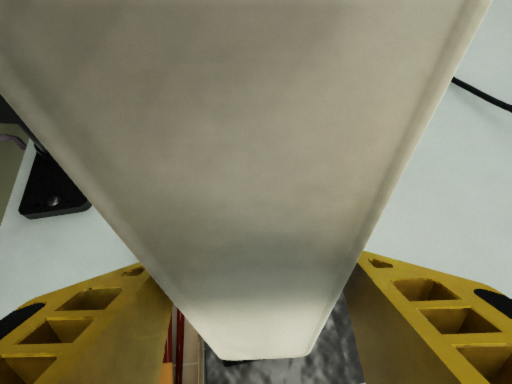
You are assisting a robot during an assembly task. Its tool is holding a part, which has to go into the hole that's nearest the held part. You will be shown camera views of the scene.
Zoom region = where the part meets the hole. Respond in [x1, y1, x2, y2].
[110, 74, 420, 384]
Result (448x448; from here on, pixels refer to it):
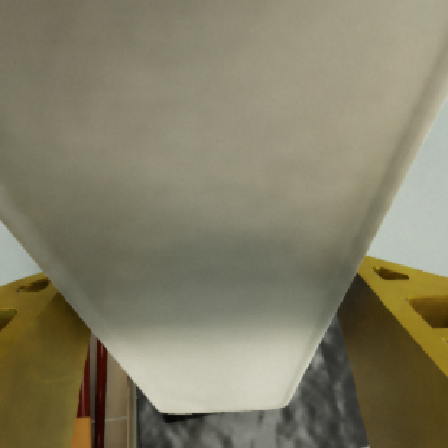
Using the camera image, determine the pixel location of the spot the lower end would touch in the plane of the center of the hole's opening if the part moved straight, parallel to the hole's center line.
(222, 407)
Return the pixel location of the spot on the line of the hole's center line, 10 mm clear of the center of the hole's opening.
(221, 398)
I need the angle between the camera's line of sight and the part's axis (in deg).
10
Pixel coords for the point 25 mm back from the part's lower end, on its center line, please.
(221, 390)
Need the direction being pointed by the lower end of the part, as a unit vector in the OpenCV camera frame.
[0.05, 0.62, 0.79]
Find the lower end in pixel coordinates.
(222, 402)
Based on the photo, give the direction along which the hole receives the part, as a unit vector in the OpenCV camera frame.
[0.03, 0.55, 0.84]
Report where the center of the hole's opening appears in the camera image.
(221, 400)
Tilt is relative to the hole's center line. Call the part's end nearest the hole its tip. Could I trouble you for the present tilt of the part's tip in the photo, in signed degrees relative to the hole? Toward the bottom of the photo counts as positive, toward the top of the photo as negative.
+5°
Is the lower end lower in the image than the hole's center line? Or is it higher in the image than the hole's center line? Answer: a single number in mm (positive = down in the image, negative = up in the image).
2.8
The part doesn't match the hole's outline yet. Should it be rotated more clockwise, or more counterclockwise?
It should be rotated more counterclockwise.
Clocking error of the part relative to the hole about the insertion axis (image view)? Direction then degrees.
CW 7 deg
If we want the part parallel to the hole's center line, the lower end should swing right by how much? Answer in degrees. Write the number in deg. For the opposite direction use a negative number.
-1
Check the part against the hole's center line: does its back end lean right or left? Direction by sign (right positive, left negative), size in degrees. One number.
-1
